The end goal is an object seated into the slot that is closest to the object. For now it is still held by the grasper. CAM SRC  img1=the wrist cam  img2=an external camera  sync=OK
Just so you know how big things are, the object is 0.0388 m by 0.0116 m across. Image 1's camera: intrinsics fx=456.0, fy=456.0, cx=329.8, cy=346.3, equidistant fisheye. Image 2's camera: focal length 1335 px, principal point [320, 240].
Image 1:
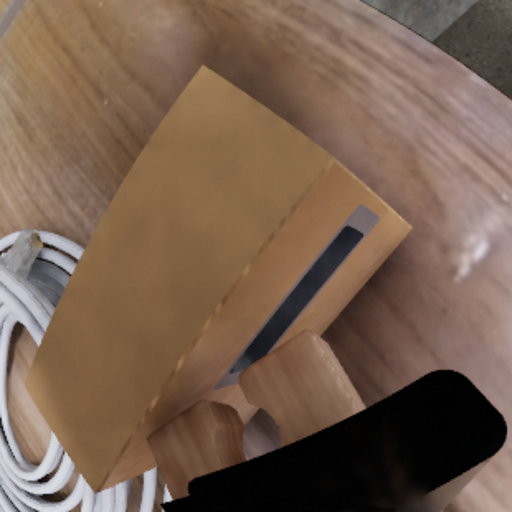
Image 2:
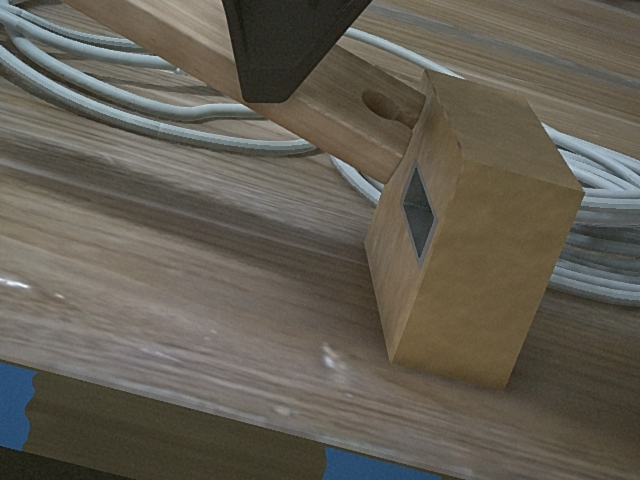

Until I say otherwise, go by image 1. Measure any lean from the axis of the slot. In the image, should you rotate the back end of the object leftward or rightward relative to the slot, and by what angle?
Rightward, 15°
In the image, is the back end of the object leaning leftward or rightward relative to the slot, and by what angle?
Leftward, 15°
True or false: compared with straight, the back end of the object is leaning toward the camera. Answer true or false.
true
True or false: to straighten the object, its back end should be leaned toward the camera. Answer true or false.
false
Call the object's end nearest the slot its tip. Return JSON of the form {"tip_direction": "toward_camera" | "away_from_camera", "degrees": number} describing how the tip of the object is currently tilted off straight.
{"tip_direction": "away_from_camera", "degrees": 6}
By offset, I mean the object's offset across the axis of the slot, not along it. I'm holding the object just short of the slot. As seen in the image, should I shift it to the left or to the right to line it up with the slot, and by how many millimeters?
To the right, 21 mm
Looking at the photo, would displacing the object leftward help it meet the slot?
No
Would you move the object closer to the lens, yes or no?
No
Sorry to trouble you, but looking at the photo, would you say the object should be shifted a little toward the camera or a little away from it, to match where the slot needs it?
away
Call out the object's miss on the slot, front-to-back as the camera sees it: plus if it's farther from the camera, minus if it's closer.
-6 mm
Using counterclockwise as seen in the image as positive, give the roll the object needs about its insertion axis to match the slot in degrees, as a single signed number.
14
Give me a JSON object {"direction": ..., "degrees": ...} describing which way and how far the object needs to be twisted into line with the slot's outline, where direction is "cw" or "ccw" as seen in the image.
{"direction": "ccw", "degrees": 14}
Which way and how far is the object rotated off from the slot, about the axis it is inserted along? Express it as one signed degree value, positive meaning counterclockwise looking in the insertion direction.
-14°
